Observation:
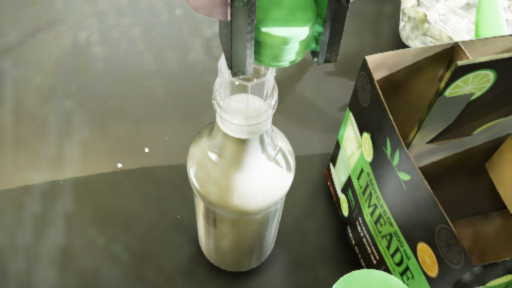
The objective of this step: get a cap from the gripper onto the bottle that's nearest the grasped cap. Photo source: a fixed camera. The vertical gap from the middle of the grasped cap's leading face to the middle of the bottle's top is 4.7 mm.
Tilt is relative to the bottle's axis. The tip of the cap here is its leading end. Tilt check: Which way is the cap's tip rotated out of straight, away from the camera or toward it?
The tip is rotated 7° away from the camera.
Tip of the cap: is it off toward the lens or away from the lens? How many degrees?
Away from the lens, 7°
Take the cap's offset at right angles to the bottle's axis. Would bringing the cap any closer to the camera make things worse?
No
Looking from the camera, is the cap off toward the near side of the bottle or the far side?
Far side
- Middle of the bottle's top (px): [247, 63]
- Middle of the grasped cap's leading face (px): [273, 38]
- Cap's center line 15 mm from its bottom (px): [278, 9]
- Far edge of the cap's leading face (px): [276, 11]
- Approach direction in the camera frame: [-0.06, 0.54, 0.84]
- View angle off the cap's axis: 39°
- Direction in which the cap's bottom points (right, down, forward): [-0.08, 0.44, 0.90]
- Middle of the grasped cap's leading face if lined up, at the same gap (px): [247, 53]
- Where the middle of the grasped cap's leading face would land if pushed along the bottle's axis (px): [272, 48]
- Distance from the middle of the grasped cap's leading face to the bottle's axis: 11.8 mm
